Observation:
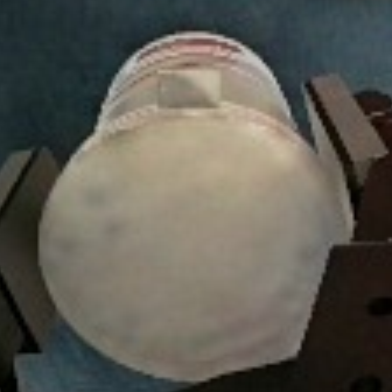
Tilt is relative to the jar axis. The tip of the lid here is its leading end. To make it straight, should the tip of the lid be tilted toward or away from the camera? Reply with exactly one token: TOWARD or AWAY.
TOWARD
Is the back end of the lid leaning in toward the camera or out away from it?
toward
